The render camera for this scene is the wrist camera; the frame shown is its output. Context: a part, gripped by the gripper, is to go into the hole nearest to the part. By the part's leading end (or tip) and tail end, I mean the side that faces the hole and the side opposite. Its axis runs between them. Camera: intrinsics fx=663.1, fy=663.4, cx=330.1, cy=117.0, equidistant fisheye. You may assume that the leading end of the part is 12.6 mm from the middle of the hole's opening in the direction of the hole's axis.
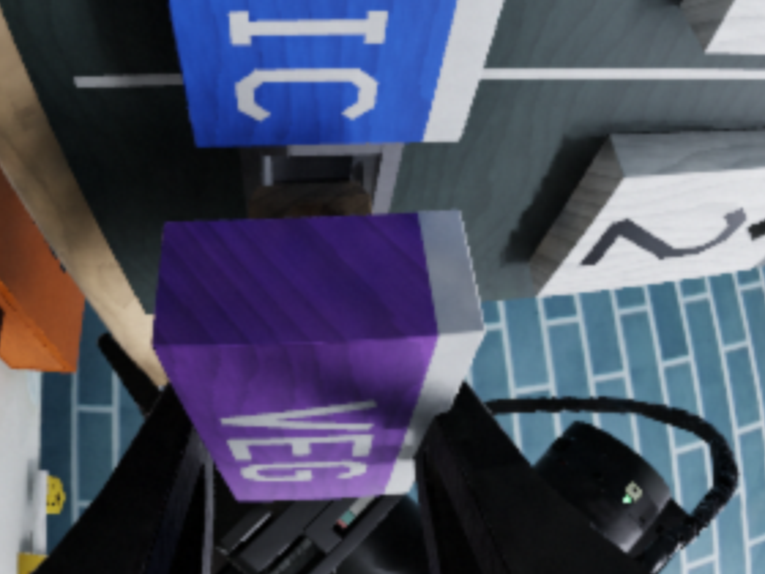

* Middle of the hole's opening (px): (318, 216)
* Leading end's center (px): (311, 249)
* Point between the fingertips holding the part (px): (315, 391)
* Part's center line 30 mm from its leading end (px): (319, 411)
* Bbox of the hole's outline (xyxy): [262, 155, 380, 263]
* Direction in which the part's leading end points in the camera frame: [-0.06, -0.71, 0.71]
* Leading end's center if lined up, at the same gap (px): (321, 274)
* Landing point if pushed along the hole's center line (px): (308, 188)
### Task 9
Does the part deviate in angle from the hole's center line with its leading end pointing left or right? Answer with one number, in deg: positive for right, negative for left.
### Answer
0.0
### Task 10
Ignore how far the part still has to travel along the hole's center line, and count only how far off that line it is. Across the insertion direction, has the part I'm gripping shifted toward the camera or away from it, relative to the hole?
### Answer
It has shifted toward the camera.
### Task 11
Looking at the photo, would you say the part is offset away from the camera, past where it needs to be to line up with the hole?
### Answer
No
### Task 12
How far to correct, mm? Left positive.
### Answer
-1.7 mm
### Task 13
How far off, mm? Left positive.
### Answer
1.7 mm
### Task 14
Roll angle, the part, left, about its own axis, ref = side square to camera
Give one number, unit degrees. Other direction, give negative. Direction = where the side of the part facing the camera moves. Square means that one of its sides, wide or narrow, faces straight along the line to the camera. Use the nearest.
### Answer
-0.5
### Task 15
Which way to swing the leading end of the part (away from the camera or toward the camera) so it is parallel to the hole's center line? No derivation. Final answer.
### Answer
Toward
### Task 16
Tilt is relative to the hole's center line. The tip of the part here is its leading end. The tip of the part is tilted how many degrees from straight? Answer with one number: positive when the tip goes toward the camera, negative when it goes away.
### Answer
-7.0°
